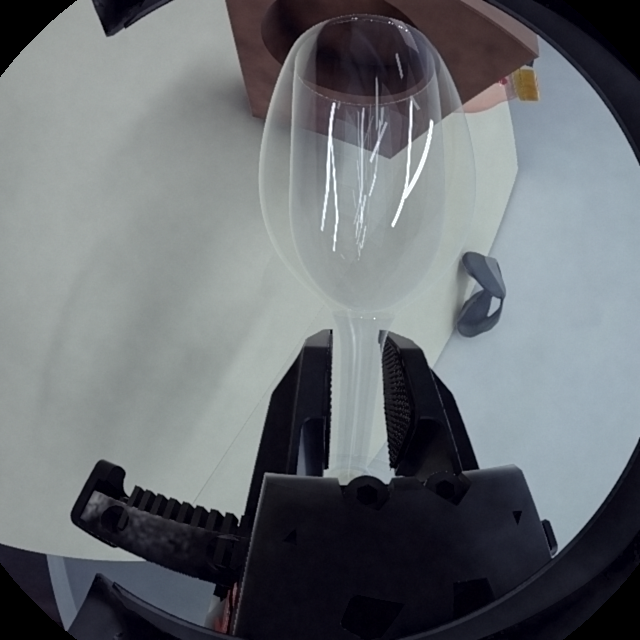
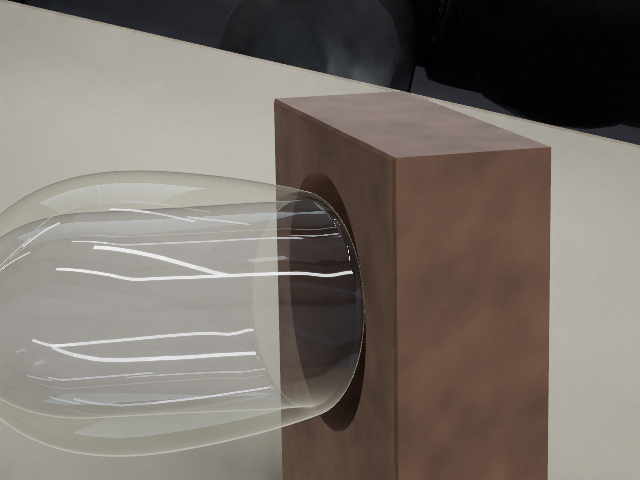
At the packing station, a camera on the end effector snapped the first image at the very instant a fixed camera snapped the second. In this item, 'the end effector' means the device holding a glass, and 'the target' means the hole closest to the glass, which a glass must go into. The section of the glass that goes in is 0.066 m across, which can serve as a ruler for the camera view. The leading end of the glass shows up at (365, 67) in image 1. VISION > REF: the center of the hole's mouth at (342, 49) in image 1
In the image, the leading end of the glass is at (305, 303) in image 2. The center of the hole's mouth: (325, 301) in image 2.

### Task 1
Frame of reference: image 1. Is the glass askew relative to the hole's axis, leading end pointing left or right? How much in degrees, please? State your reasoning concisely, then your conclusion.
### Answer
Leading end at (365, 67)
50 mm back along its center line: (367, 175)
If it were straight, that would be at (327, 171)
The difference has a component of 36.8 px right
At about 3.0 px/mm, that's 36.8 / 3.0 = 12.3 mm
Its rear end leans asin(12.3 / 50) = 14° that way, so its leading end points left
So: 14° left
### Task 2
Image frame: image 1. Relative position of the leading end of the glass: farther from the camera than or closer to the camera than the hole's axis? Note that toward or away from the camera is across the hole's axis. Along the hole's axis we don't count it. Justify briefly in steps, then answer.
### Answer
Image 1: leading end at (365, 67), hole at (342, 49)
Image 2: leading end at (305, 303), hole at (325, 301)
Let g be the gap along the axis, d the offset away from image 1's camera, and s the offset to the right in image 1
s ≈ 11.0 mm
In image 1 it looks 3.8 mm out along the axis: 0.73 g + 0.68 d - 0.04 s = 3.8
In image 2 it looks 0.1 mm across the axis (down is positive): 0.96 d + 0.26 s = 0.1
Solving: g = 8.5 mm, d = -2.9 mm
So: Closer
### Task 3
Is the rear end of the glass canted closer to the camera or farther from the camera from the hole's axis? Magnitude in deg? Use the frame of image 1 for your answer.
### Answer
6° closer
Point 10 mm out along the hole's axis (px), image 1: (335, 64)
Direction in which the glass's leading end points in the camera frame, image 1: [0.04, -0.99, -0.15]
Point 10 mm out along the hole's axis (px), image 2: (288, 304)
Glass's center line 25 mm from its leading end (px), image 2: (220, 308)
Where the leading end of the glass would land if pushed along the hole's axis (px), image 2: (337, 300)
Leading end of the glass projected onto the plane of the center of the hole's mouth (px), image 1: (370, 54)
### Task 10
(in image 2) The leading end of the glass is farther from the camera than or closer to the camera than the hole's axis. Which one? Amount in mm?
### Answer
11.4 mm closer
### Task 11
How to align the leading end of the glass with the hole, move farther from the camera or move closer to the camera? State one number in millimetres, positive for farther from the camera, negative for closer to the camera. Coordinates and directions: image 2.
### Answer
11.4
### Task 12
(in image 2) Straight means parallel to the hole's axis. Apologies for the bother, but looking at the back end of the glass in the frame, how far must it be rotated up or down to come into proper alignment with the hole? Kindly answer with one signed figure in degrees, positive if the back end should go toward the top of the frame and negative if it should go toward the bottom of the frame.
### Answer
-2°
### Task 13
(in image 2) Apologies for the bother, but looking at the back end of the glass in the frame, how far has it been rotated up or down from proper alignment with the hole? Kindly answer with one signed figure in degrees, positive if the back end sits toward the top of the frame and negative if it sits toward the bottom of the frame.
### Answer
+2°
